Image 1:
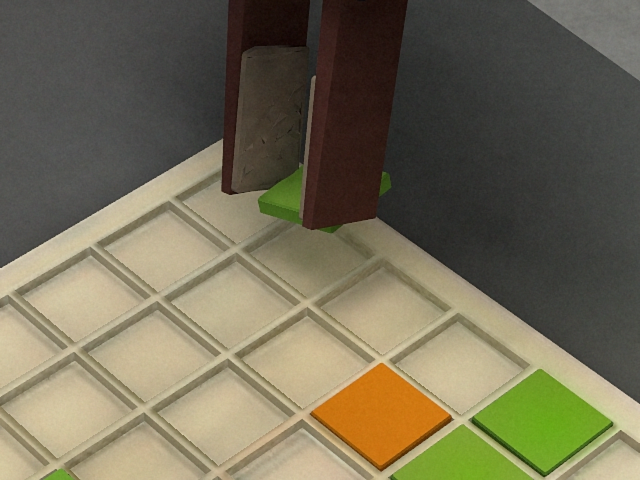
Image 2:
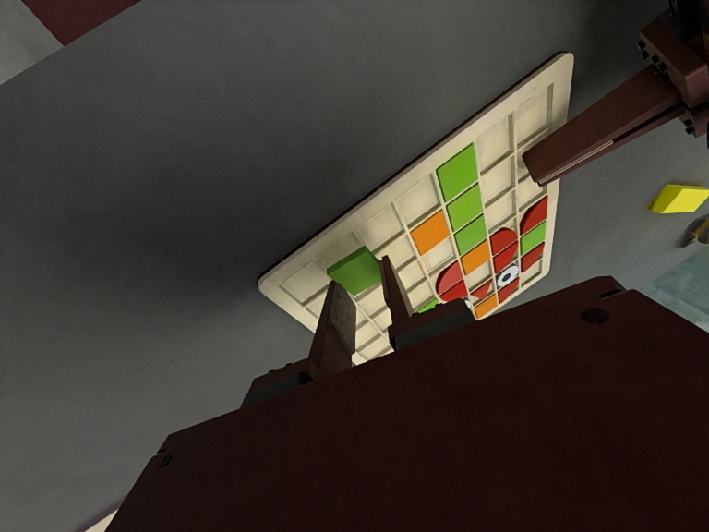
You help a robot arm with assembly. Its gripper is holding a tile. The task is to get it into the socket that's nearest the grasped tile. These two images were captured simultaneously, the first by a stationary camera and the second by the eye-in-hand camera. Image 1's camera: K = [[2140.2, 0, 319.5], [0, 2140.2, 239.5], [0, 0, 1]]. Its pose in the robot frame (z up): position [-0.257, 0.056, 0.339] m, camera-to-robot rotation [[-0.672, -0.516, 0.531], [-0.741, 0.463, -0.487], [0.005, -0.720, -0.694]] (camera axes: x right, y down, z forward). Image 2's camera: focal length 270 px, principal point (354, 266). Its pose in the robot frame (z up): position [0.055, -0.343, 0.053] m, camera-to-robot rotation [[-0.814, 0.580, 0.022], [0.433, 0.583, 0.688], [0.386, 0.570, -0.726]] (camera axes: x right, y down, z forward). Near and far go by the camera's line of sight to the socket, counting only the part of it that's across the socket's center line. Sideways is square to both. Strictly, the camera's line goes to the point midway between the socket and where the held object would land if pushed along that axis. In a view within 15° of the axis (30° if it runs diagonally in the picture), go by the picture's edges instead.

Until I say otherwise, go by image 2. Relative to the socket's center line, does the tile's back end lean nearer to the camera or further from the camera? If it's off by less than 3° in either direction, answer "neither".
neither

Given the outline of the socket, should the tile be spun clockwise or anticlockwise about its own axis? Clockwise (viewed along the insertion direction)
clockwise

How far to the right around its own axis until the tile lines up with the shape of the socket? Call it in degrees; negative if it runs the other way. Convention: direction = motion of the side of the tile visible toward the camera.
+8.6

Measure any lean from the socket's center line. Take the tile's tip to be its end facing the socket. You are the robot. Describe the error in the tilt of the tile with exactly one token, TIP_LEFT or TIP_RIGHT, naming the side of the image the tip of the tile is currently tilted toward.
TIP_RIGHT

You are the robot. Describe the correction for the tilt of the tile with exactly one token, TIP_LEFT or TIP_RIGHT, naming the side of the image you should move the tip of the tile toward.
TIP_LEFT

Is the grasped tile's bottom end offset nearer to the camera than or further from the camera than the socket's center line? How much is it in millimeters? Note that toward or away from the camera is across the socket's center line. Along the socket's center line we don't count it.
3.5 mm nearer

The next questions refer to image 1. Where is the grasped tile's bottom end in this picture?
(325, 199)

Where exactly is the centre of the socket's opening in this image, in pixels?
(309, 250)

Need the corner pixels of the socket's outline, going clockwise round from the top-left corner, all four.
(242, 248), (313, 204), (377, 253), (306, 299)

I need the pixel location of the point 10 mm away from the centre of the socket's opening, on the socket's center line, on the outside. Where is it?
(309, 224)

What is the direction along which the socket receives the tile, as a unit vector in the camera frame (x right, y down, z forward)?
[-0.01, 0.72, 0.69]

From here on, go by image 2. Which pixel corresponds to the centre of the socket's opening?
(344, 257)

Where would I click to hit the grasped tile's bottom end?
(358, 269)

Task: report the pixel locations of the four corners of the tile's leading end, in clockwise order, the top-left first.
(326, 269), (364, 245), (388, 270), (352, 290)

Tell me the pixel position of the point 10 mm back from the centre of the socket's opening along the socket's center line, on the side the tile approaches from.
(350, 266)

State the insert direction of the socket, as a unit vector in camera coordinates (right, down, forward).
[-0.39, -0.57, 0.73]

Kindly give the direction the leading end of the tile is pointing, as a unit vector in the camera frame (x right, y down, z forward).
[-0.14, -0.70, 0.70]

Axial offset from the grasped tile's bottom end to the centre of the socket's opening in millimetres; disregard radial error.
19.3 mm

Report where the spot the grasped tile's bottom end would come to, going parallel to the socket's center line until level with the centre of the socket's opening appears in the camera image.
(345, 251)

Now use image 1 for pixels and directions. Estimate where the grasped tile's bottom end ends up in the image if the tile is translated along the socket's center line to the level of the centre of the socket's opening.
(325, 250)

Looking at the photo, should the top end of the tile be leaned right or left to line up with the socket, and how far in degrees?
Right, 10.1°
